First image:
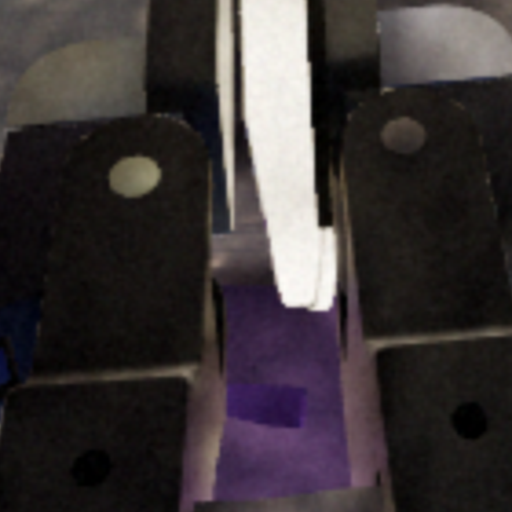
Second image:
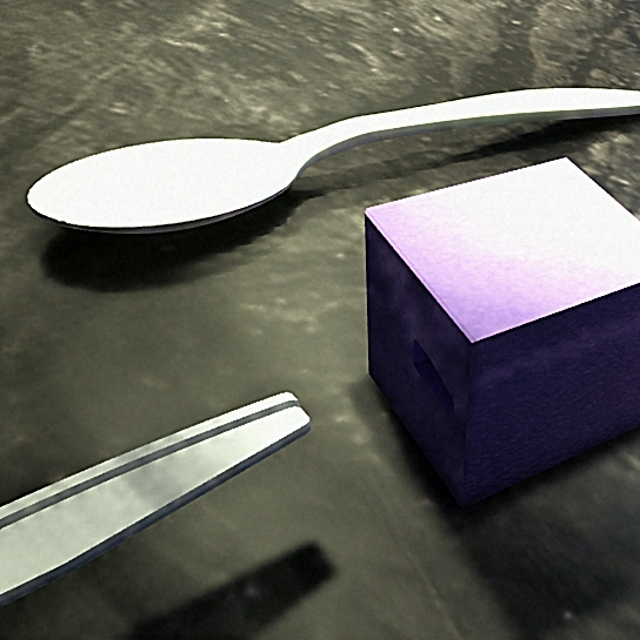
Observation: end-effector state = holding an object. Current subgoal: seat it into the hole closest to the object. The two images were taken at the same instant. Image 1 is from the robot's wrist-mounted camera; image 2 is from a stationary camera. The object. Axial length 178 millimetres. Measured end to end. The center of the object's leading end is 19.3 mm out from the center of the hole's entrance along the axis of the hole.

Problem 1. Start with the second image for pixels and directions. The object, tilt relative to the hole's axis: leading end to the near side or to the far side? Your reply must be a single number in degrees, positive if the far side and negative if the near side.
6
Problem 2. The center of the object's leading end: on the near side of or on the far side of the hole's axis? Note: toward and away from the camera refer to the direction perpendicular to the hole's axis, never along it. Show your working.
The second image: leading end at (300, 410), hole at (433, 377)
The first image: leading end at (306, 301), hole at (258, 406)
Let g be the gap along the axis, d the offset away from the second image's camera, and s the offset downward in the second image
s ≈ -2.3 mm
In the second image it looks 19.5 mm out along the axis: 0.94 g + 0.34 d = 19.5
In the first image it looks 4.2 mm across the axis (right is positive): 0.55 d - 0.83 s = 4.2
Solving: g = 19.2 mm, d = 4.2 mm
Final answer: Far side
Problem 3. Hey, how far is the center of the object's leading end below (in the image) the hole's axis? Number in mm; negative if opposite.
-2.3
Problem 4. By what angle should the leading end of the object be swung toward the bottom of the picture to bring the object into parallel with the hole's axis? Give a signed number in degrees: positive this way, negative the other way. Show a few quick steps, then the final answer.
Leading end at (300, 410)
30 mm back along its center line: (85, 513)
If it were straight, that would be at (75, 492)
The difference has a component of 23.5 px toward the bottom of the picture
At about 7.78 px/mm, that's 23.5 / 7.78 = 3.0 mm
Its rear end leans asin(3.0 / 30) = 6° that way, so its leading end points toward the top of the picture
Final answer: 6
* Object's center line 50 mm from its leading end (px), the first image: (293, 14)
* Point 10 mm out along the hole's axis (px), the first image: (266, 357)
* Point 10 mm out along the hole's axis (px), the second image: (372, 400)
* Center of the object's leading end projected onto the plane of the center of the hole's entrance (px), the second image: (419, 367)
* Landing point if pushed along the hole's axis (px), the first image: (291, 395)
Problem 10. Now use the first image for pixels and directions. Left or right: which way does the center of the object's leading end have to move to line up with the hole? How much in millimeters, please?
Left, 4.2 mm
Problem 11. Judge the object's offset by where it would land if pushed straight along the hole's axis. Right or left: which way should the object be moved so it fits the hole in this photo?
left
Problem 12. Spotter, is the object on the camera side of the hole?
No
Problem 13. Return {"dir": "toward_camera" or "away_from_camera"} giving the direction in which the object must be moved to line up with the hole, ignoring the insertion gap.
{"dir": "toward_camera"}
